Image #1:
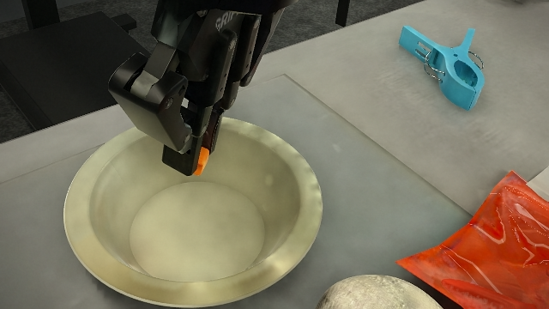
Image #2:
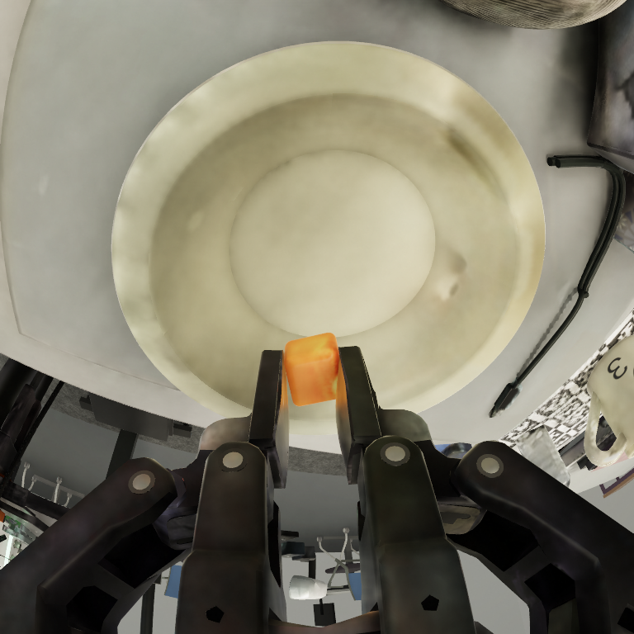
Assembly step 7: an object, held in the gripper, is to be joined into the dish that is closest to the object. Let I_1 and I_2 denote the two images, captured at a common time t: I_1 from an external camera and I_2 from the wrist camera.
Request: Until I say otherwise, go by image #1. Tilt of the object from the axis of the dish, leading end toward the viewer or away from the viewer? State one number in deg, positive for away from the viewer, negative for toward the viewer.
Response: 1
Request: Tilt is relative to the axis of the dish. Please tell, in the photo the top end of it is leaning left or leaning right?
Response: right
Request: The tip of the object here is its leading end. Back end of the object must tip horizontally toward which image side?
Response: Left
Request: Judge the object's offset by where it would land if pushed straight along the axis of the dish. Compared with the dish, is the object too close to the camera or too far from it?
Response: Too far
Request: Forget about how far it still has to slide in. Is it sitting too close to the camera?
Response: No
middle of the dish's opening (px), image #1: (196, 193)
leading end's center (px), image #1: (189, 164)
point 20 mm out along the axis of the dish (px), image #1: (196, 170)
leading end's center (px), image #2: (313, 358)
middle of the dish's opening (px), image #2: (347, 308)
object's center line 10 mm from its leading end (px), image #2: (314, 379)
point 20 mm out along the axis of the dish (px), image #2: (358, 350)
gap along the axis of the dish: 8.9 mm
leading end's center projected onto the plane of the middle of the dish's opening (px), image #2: (311, 340)
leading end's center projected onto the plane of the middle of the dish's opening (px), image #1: (189, 173)
